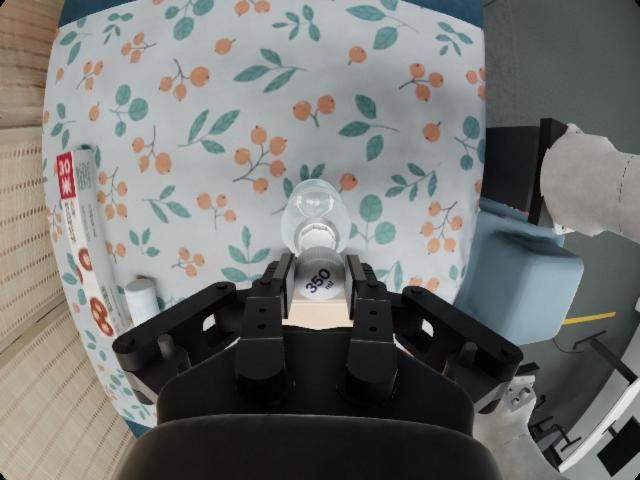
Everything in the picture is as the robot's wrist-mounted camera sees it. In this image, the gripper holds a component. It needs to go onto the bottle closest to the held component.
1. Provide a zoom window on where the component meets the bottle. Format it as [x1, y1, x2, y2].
[270, 200, 370, 300]
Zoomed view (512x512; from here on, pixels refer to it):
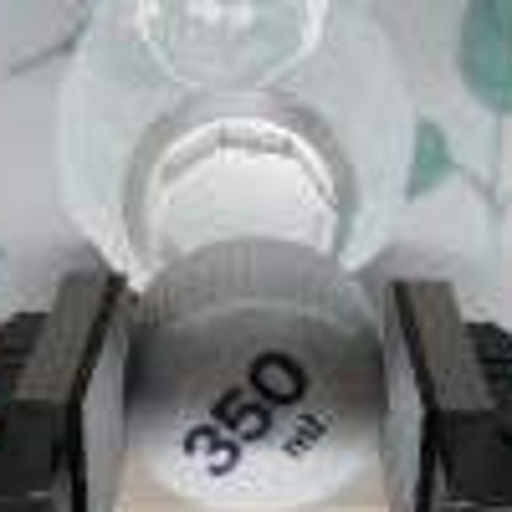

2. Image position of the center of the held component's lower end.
(252, 343)

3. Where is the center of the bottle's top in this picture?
(242, 238)

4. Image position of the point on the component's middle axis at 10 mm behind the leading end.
(255, 394)

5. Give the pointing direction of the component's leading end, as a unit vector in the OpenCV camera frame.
[-0.04, -0.48, 0.88]

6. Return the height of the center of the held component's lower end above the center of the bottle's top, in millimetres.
17.0 mm

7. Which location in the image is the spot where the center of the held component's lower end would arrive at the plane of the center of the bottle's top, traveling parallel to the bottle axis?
(248, 289)

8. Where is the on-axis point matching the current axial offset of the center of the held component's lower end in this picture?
(245, 287)

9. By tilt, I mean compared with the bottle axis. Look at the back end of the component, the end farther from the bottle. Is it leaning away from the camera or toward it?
Away

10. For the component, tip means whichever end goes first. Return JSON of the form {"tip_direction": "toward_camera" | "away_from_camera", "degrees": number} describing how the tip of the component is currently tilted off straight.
{"tip_direction": "toward_camera", "degrees": 10}

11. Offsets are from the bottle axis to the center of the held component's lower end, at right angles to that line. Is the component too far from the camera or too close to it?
Too far from the camera, by 7.2 mm.

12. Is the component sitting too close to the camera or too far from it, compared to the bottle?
Too far
